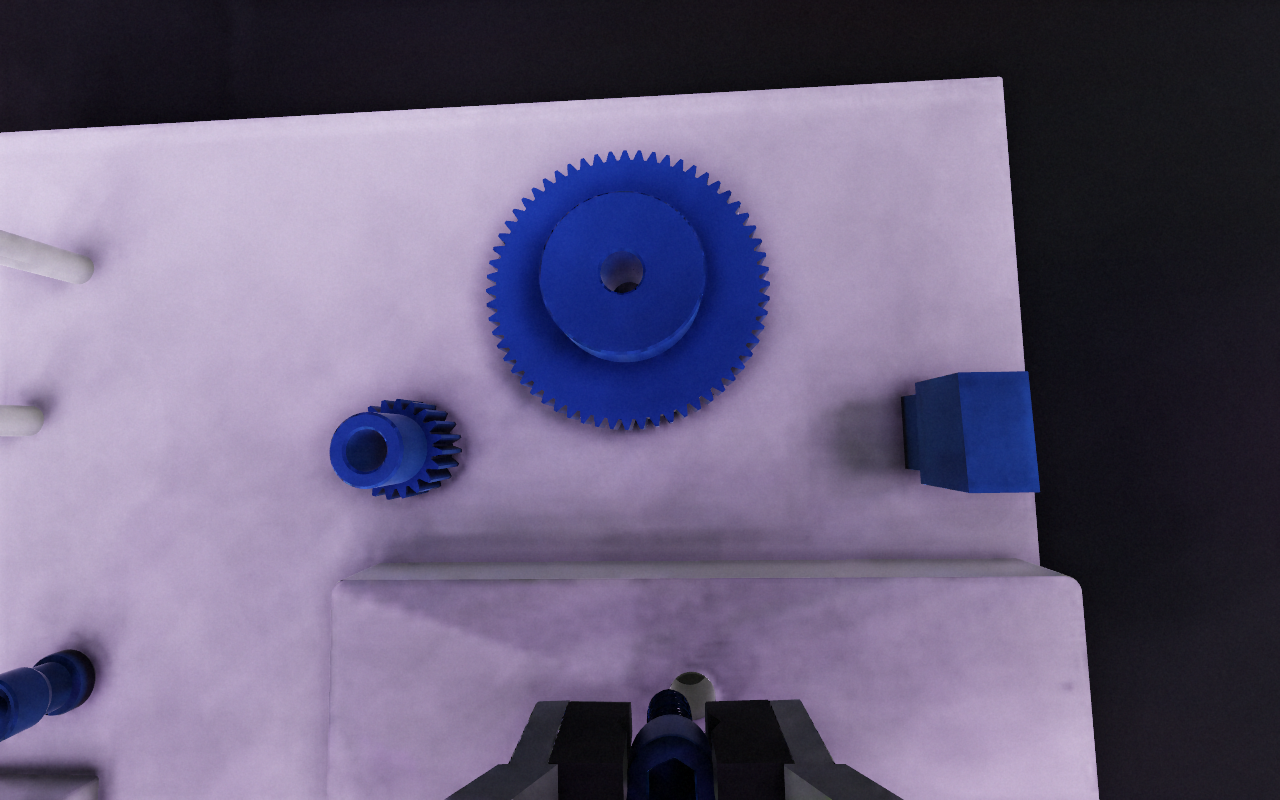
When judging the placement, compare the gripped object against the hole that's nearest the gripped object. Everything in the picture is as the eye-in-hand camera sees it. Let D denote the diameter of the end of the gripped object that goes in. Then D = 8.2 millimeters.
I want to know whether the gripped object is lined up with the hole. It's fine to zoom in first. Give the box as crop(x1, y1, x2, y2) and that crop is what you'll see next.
crop(570, 570, 800, 800)
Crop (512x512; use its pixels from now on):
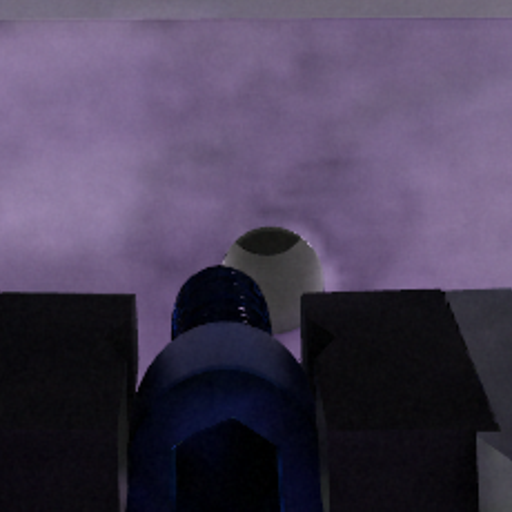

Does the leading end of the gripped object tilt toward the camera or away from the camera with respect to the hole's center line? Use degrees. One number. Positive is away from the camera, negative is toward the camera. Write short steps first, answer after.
If it were straight, the gripped object would be seen about 28° from end-on
It's seen about 19° from end-on
Its tail end leans 28 - 19 = 9° toward the camera, so its leading end points away from the camera
=> +9

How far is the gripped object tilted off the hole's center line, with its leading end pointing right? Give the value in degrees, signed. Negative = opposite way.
-1
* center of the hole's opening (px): x=272, y=280
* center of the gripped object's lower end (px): x=220, y=316
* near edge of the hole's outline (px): x=269, y=227
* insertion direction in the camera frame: [0.05, 0.07, 1.00]
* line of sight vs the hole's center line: 27°
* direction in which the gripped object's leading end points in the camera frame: [0.05, 0.23, 0.97]
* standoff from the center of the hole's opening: 5.1 mm
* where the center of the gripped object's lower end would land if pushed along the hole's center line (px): x=220, y=284
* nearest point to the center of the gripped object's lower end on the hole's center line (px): x=275, y=312
